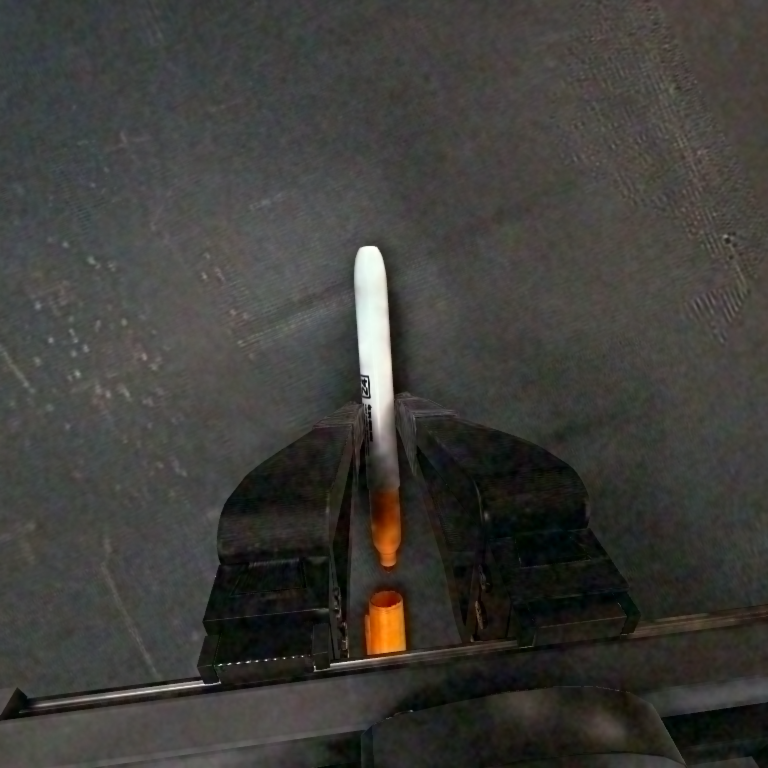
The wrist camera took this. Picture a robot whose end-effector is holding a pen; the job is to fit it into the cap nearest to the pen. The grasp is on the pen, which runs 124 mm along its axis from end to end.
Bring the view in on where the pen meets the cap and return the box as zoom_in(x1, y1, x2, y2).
zoom_in(320, 480, 460, 620)
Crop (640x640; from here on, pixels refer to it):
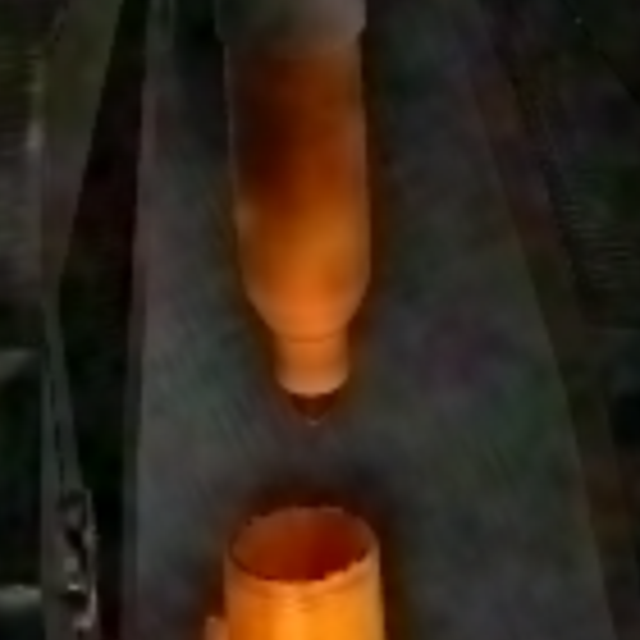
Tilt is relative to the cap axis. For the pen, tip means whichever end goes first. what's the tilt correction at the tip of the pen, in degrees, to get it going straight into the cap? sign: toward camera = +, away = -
+11°
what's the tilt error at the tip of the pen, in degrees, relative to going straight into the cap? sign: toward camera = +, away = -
-11°
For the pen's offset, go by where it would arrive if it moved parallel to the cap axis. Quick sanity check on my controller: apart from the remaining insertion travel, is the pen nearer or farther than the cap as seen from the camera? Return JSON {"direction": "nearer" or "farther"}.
{"direction": "farther"}
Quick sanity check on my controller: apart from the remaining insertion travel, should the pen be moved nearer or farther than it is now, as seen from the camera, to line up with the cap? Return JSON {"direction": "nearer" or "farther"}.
{"direction": "nearer"}
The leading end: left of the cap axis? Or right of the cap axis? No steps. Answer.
right
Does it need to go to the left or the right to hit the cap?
left
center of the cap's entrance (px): (300, 542)
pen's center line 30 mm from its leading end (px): (295, 102)
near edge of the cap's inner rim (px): (302, 579)
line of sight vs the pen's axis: 54°
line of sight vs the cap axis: 62°
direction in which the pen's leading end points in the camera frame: [0.06, 0.98, 0.19]
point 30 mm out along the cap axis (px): (278, 191)
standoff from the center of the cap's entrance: 9 mm
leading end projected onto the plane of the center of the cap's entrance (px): (321, 523)
